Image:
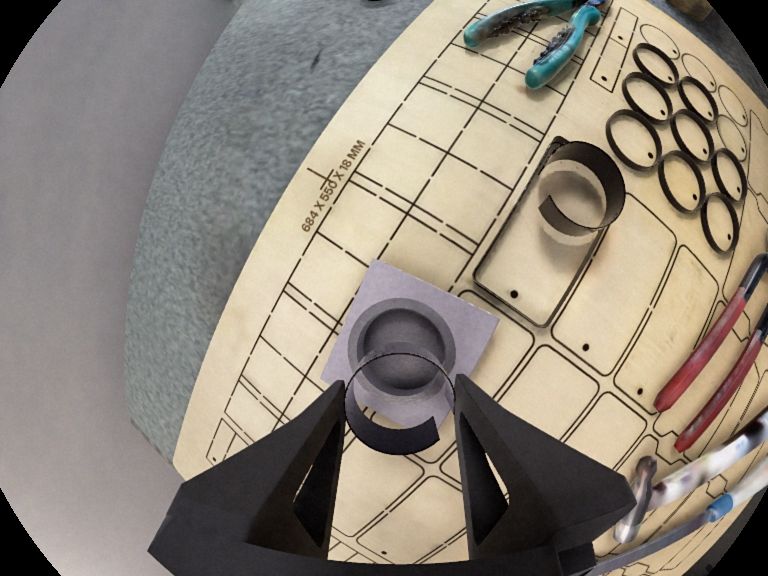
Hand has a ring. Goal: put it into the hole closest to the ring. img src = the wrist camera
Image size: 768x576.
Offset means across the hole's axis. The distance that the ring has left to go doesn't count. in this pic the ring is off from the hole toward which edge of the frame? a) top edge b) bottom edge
b
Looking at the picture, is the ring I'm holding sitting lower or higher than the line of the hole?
lower
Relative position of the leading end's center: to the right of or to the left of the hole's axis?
Right
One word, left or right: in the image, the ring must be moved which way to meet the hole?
left
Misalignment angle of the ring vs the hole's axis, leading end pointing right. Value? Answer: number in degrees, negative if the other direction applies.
-12.6
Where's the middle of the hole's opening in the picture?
x=399, y=353
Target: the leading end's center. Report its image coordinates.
x=399, y=388
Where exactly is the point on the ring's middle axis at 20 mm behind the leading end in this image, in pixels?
x=399, y=404
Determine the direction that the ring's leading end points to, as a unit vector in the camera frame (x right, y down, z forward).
[0.05, 0.01, 1.00]
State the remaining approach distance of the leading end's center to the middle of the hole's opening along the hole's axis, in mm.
18.4 mm
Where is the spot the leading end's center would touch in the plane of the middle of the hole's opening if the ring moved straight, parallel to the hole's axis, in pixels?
x=407, y=377
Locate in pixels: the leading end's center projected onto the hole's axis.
x=390, y=362
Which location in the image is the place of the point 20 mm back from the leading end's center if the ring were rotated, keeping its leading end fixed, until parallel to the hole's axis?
x=388, y=404
